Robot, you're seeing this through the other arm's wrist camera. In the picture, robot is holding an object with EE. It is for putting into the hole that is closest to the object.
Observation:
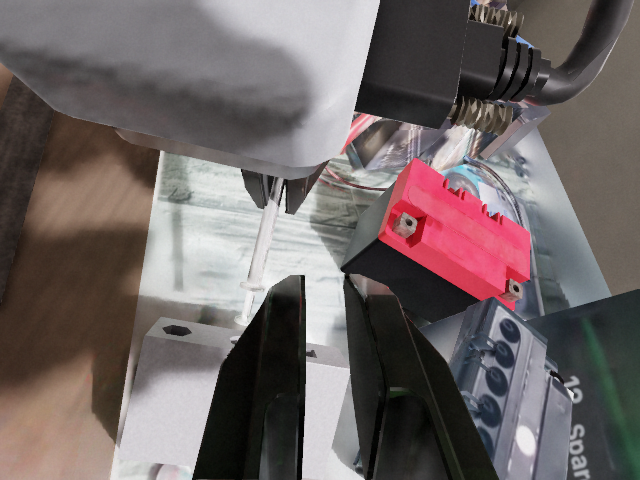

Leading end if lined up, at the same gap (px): (247, 325)
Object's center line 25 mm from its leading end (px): (256, 272)
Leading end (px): (244, 322)
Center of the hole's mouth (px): (243, 341)
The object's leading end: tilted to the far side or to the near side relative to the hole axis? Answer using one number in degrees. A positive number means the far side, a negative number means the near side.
+1
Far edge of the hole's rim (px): (245, 336)
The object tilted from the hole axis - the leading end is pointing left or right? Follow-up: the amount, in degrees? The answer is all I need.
0 degrees
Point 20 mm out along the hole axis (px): (253, 302)
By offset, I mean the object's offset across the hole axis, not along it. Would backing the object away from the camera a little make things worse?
Yes
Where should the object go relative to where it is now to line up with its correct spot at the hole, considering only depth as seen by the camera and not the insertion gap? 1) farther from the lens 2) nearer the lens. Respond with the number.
2
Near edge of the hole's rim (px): (242, 347)
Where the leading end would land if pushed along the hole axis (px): (240, 338)
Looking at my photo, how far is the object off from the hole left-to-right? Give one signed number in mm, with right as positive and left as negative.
-2 mm
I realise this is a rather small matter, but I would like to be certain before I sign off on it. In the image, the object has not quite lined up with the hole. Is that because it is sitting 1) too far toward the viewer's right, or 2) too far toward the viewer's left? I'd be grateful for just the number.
2
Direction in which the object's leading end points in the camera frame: [-0.24, 0.97, 0.07]
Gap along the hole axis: 8 mm
